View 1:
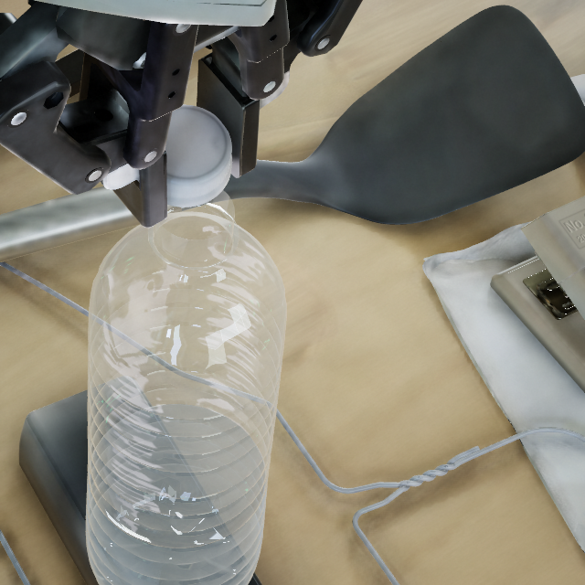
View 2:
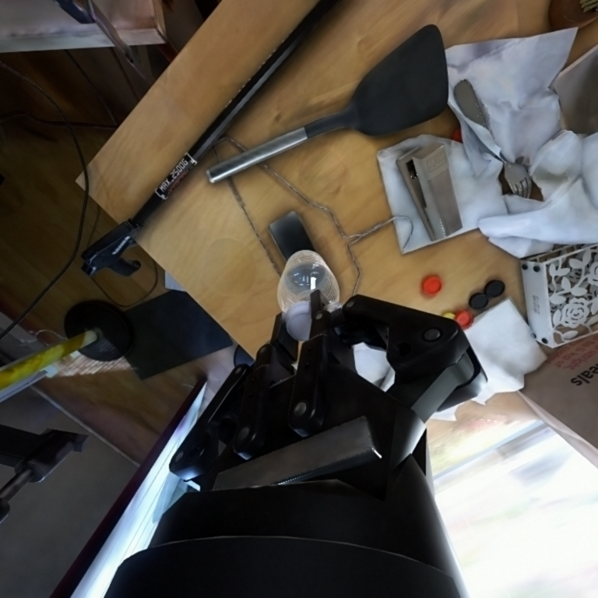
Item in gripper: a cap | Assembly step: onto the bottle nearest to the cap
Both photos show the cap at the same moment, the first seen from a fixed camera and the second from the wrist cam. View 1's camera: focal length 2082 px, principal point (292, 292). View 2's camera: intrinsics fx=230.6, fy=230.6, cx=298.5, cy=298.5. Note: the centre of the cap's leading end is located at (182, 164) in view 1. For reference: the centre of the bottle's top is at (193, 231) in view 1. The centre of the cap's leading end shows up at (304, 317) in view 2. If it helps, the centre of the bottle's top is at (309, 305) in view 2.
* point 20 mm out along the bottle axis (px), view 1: (196, 186)
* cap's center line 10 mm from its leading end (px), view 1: (184, 147)
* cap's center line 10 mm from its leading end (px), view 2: (305, 325)
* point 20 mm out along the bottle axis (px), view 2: (310, 314)
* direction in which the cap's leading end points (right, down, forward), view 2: [-0.01, -0.50, 0.86]
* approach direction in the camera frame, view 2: [0.01, -0.29, 0.96]
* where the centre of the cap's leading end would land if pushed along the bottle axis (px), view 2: (304, 305)
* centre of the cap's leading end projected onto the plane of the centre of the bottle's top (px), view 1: (179, 229)
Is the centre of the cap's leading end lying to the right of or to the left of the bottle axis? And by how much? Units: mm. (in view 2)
4.2 mm left
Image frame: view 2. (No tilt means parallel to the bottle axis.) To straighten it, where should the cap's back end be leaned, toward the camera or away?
It should be leaned toward the camera.
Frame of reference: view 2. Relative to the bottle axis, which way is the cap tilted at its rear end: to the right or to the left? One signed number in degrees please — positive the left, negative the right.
0
